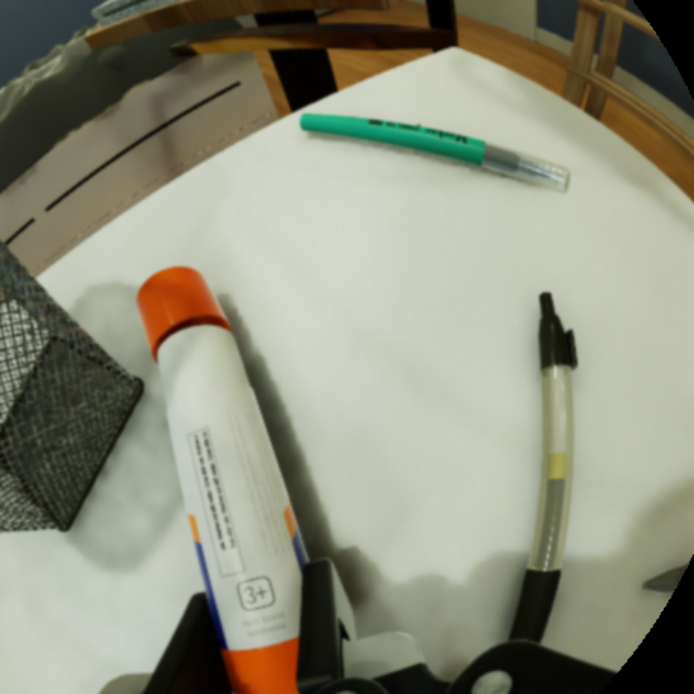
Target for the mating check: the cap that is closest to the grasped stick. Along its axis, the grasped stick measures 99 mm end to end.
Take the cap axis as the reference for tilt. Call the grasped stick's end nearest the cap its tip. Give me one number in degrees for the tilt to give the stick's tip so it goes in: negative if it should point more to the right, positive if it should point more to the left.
+7°
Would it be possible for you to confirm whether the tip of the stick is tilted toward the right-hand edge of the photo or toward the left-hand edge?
It is tilted toward the right-hand edge.
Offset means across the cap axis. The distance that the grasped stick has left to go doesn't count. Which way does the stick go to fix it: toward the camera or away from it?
Away from the camera, 3 mm.
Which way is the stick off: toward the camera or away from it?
Toward the camera, 3 mm.
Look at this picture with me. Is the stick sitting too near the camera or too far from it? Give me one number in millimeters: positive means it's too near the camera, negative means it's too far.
+3 mm
